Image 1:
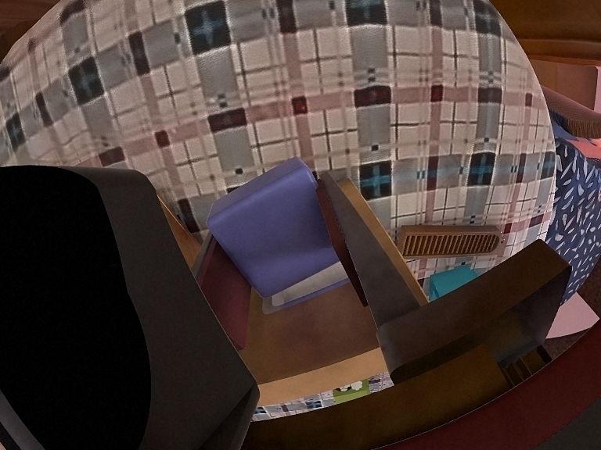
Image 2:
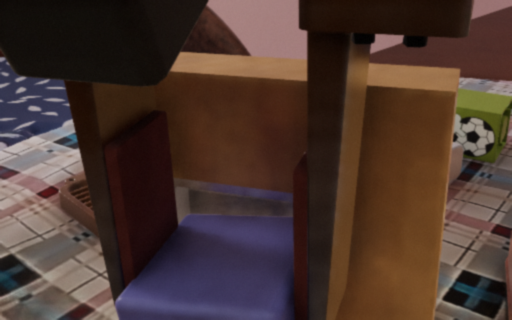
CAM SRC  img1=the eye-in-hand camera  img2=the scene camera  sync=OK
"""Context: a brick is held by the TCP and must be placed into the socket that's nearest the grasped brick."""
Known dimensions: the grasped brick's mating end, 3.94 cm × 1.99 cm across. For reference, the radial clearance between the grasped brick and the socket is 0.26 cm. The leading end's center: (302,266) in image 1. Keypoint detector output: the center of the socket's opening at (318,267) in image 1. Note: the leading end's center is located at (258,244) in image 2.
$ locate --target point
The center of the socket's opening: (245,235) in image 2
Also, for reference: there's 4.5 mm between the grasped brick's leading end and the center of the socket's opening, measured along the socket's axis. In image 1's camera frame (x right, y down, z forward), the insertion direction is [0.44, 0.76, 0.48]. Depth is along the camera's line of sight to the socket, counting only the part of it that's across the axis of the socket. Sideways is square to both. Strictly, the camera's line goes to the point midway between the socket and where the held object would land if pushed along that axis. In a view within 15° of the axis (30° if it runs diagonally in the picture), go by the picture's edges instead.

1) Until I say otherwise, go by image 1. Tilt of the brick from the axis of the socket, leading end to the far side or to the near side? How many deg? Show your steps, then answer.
Leading end at (302,266)
30 mm back along its center line: (266,207)
If it were straight, that would be at (266,209)
The difference has a component of 1.0 px to the far side
At about 1.04 px/mm, that's 1.0 / 1.04 = 1.0 mm
Its rear end leans asin(1.0 / 30) = 2° that way, so its leading end points to the near side
Answer: near side, 2°
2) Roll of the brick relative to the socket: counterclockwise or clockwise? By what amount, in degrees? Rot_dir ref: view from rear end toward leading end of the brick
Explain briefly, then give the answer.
Across its leading end, its midline runs from (262,287) to (344,244)
Matched to the socket, that would run from (262,283) to (346,247)
So it's rolled about 7° counterclockwise
Answer: counterclockwise, 7°
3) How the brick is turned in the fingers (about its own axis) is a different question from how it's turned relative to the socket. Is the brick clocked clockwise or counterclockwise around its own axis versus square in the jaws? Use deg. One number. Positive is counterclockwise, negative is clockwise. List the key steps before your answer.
Across its leading end, its midline runs from (262,287) to (344,244)
Square in the fingers, that would run from (262,283) to (346,247)
So it's rolled about 8° counterclockwise
Answer: 8
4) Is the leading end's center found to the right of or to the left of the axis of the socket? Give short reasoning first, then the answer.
Leading end at (302,266), socket at (318,267)
Gap along the axis ≈ 4.5 mm
Pushed straight in, it lands at (307,273)
Its miss has a component of 12.3 px left
Scale that way ≈ 2.37 px/mm
Offset = 12.3 / 2.37 = 5.2 mm
Answer: left
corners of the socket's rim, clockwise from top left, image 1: (272,269), (359,230), (376,265), (271,308)
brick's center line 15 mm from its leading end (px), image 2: (238,277)
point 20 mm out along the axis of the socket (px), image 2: (218,276)
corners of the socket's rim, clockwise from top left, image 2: (169,185), (325,206), (324,287), (177,261)
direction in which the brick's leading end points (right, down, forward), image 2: [0.33, -0.43, 0.84]
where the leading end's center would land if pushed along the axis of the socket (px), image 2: (263,235)
